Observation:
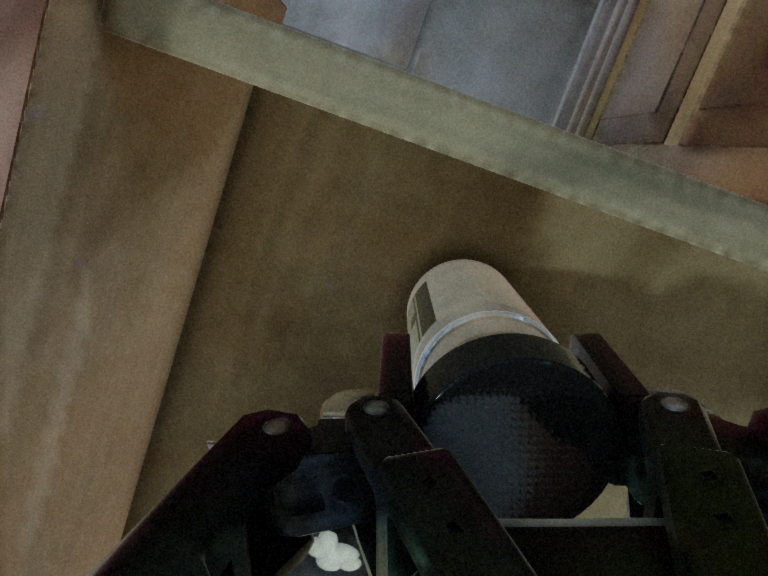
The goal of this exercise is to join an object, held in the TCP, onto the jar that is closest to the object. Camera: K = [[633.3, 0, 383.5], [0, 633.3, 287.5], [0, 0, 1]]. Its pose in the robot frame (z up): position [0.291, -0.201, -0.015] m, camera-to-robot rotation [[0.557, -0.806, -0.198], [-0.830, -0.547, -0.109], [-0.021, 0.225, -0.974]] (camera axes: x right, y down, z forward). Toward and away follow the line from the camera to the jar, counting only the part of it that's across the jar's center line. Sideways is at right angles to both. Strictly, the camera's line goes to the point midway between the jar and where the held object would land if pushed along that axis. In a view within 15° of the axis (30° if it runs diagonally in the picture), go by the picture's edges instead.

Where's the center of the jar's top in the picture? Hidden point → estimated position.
(500,406)

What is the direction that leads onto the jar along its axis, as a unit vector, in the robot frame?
[0.00, 0.00, -1.00]

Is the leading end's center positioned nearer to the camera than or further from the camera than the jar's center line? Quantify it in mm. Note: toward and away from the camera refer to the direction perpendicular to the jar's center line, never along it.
nearer, 3 mm

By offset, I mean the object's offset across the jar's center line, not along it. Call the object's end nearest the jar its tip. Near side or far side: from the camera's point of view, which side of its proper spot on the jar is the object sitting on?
Near side

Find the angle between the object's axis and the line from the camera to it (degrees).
34.6°

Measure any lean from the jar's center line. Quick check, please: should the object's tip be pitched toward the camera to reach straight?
No

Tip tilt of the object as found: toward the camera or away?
As found, the tip is tilted 8.1° toward the camera.

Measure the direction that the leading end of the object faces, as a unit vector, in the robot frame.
[0.08, 0.12, -0.99]

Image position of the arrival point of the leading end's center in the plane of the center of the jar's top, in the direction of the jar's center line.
(493,396)

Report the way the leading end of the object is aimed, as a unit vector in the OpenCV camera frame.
[-0.03, -0.35, 0.94]

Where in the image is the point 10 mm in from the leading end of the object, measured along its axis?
(513,448)

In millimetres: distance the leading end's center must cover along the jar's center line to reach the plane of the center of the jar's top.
15 mm

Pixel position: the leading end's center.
(503,422)

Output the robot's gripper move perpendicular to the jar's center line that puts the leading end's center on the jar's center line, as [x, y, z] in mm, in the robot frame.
[-1.2, -3.0, 0.0]

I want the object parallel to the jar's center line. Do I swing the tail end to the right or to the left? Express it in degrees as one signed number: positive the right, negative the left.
0.0
